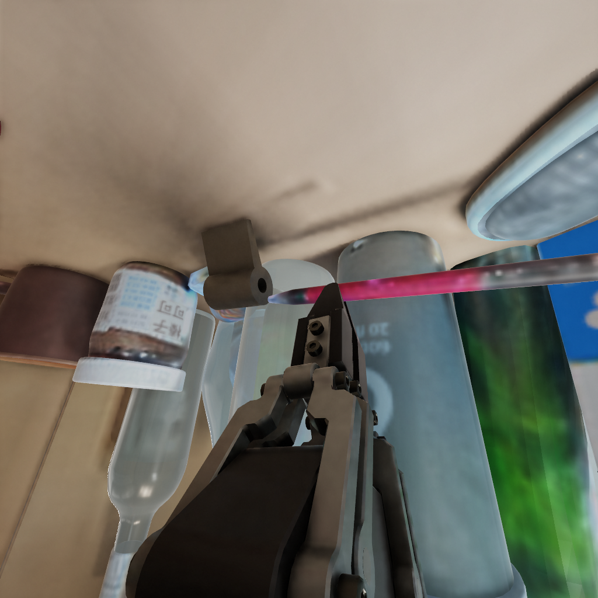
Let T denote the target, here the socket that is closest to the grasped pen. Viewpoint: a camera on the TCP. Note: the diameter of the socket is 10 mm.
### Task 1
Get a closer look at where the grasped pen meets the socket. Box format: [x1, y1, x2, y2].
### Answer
[230, 230, 330, 330]
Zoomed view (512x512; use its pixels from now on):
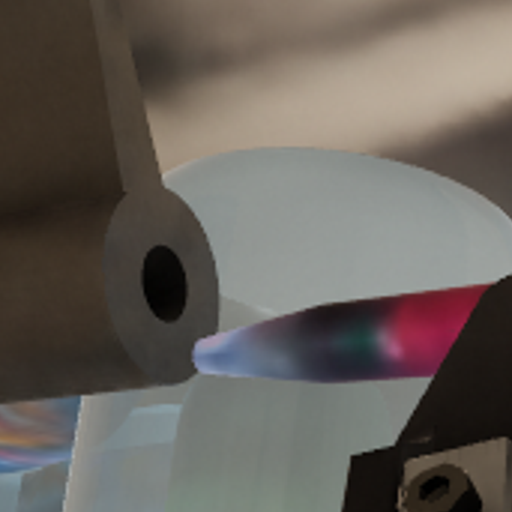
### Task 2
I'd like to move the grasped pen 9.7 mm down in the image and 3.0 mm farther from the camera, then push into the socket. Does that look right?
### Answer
No. That move goes the wrong way. Tilt the grasped pen's tail end 5 degrees farther from the camera, pivoting on its leading end. Move the grasped pen 9.7 mm up in the image and 3.0 mm farther from the camera. Then slide it straight in.
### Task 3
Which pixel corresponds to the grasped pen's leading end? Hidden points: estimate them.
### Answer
[203, 356]
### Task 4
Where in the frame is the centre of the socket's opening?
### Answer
[165, 283]
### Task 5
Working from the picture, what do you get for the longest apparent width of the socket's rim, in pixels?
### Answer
79
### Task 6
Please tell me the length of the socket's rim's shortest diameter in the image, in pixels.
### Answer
44
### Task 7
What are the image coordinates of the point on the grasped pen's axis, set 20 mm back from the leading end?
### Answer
[338, 342]
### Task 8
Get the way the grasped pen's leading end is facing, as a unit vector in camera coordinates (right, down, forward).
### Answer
[-0.85, 0.08, 0.53]
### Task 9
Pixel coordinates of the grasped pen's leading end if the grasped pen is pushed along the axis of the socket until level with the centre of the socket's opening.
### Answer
[162, 361]
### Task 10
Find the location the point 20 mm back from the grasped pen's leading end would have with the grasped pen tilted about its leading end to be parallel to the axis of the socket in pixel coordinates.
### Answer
[345, 339]
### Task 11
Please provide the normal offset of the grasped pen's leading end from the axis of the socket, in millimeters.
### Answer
10.2
